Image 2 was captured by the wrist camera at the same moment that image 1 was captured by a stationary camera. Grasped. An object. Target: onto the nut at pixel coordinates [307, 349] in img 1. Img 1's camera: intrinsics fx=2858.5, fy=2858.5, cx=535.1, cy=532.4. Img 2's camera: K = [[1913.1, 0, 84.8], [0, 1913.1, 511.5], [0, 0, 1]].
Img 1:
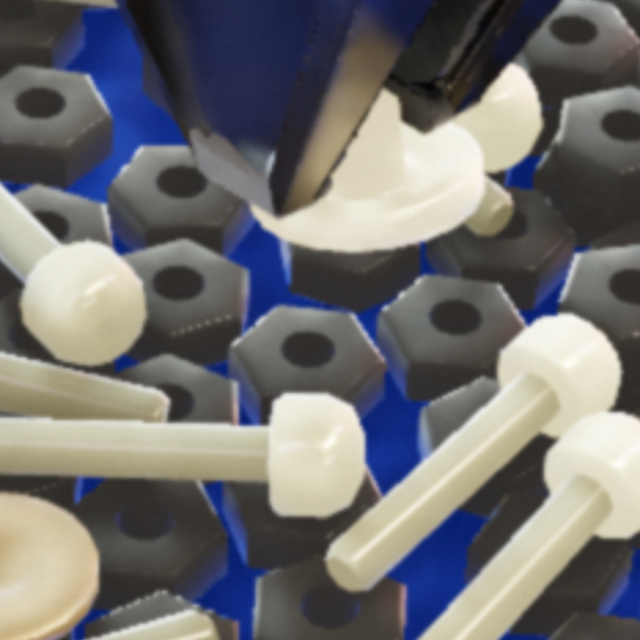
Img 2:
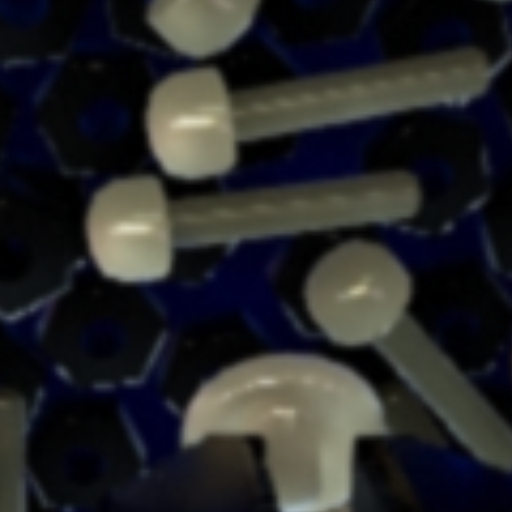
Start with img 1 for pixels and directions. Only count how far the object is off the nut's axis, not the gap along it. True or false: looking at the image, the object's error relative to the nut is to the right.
True
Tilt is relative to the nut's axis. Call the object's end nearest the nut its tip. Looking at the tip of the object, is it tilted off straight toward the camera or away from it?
Toward
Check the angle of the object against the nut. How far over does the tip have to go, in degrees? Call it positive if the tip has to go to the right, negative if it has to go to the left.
-8°
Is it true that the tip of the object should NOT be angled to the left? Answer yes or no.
no
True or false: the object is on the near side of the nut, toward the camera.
True
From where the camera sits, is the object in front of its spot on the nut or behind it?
in front
